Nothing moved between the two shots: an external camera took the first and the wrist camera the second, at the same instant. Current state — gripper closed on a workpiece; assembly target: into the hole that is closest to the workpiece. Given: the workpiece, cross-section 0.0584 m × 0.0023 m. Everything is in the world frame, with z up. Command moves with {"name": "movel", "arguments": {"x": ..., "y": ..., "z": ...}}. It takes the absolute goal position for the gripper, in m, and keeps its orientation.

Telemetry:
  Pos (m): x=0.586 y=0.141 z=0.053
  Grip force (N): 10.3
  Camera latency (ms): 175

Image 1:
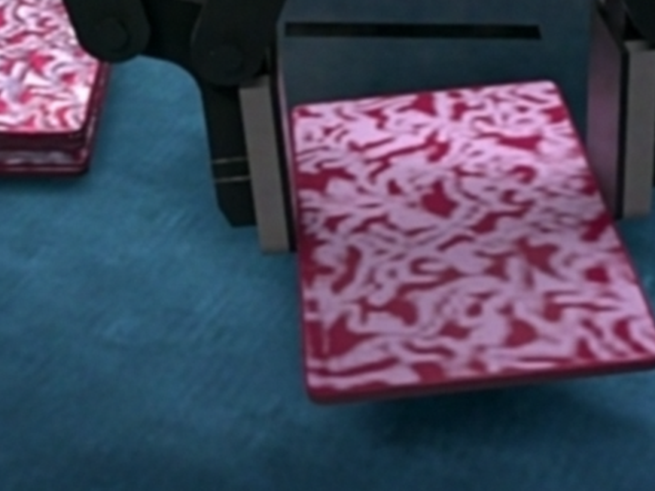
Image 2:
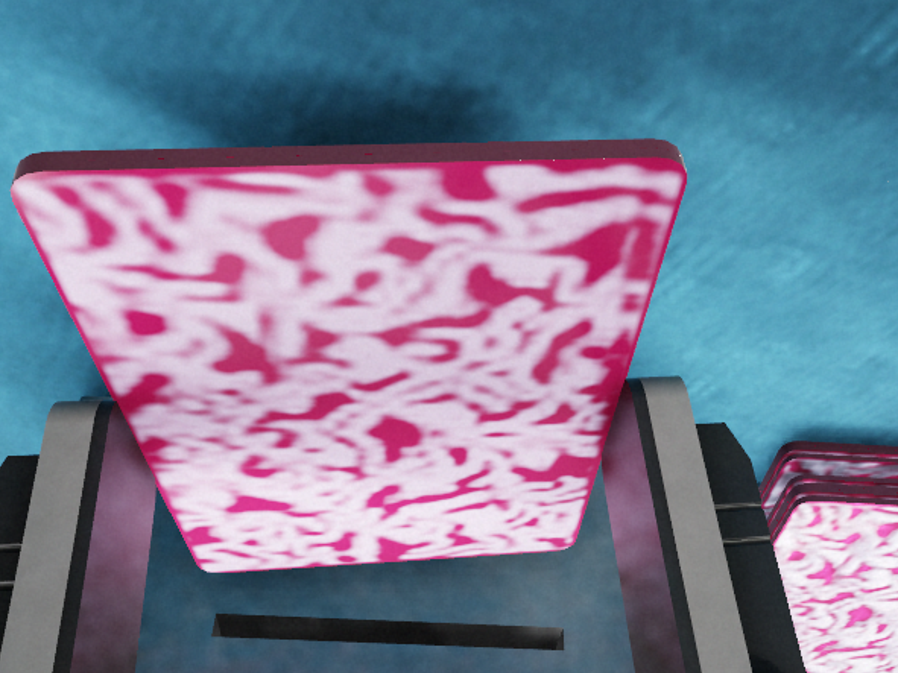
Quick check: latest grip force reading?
10.3 N
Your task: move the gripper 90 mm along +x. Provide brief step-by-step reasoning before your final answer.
Now at x=0.586 y=0.141 z=0.053
Move by x=0.090 y=0.000 z=0.000
x: 0.586 + 0.090 = 0.676
y: 0.141 + 0.000 = 0.141
z: 0.053 + 0.000 = 0.053
So: {"name": "movel", "arguments": {"x": 0.676, "y": 0.141, "z": 0.053}}
